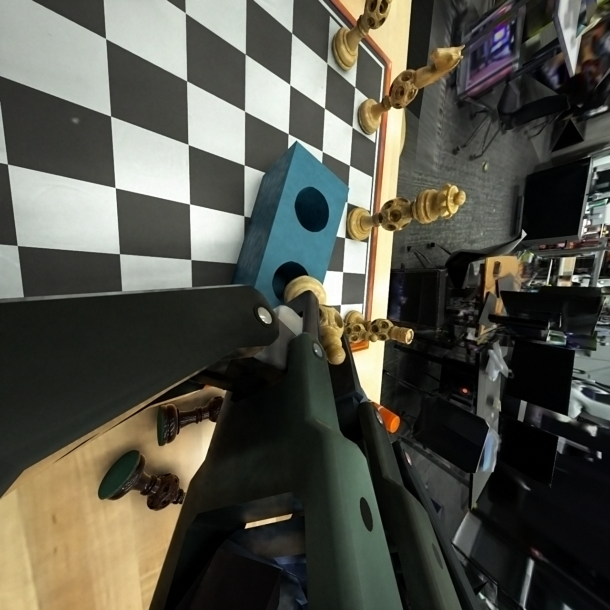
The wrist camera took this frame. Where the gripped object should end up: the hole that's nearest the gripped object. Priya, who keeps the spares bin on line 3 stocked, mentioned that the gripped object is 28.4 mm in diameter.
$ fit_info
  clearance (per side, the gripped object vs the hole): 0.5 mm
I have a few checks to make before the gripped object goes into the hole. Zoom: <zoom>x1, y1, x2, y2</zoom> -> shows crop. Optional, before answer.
<zoom>230, 220, 450, 440</zoom>
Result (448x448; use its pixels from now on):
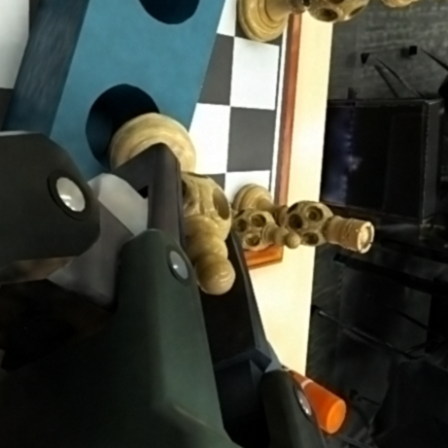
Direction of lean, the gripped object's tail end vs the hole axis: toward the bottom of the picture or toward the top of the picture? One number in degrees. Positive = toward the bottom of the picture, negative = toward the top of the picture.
16
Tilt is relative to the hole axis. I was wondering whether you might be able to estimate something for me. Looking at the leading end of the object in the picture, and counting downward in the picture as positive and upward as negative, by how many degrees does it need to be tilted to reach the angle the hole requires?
+16°
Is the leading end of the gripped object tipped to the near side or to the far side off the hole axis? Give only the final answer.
far side
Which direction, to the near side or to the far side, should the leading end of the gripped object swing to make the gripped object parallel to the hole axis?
near side
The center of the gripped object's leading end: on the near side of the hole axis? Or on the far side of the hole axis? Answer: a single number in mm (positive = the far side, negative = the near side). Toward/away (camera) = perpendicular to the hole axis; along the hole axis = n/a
5.6
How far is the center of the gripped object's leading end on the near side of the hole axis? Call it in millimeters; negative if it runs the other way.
-5.6
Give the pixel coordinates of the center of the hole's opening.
(126, 129)
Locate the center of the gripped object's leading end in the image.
(150, 155)
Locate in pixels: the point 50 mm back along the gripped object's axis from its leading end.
(191, 231)
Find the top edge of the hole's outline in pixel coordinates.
(130, 84)
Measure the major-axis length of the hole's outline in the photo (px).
89 px
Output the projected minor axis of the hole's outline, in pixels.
76 px
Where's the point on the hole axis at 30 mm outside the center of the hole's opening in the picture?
(182, 132)
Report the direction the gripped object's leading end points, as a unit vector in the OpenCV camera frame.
[-0.18, -0.37, 0.91]
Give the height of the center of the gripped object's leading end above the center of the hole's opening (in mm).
7.6 mm
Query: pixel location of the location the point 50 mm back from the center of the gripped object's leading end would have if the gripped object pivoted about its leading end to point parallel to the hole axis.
(273, 173)
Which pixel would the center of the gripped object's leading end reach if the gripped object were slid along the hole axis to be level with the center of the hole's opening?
(137, 153)
